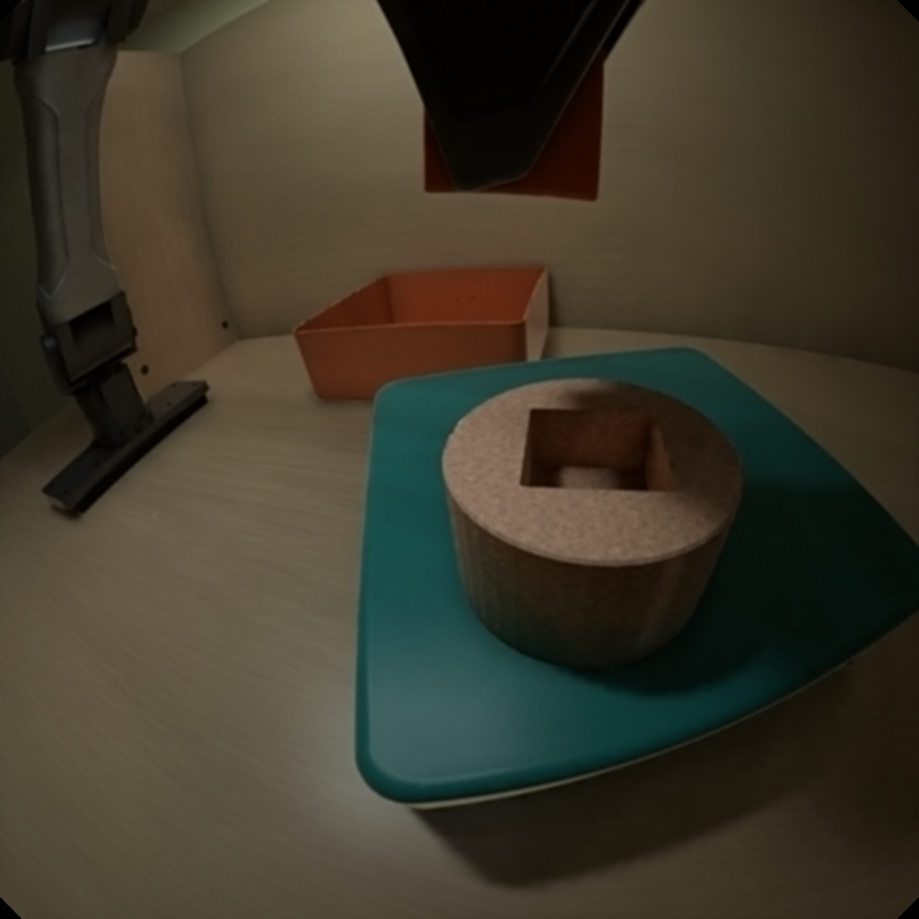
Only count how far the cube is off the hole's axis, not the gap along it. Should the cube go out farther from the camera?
No

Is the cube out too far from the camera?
Yes

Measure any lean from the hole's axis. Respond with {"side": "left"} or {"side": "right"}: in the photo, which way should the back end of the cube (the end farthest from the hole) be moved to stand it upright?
{"side": "left"}

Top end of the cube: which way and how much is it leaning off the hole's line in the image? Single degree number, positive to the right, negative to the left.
6°

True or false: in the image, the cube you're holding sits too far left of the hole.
True

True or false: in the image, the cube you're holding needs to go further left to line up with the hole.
False
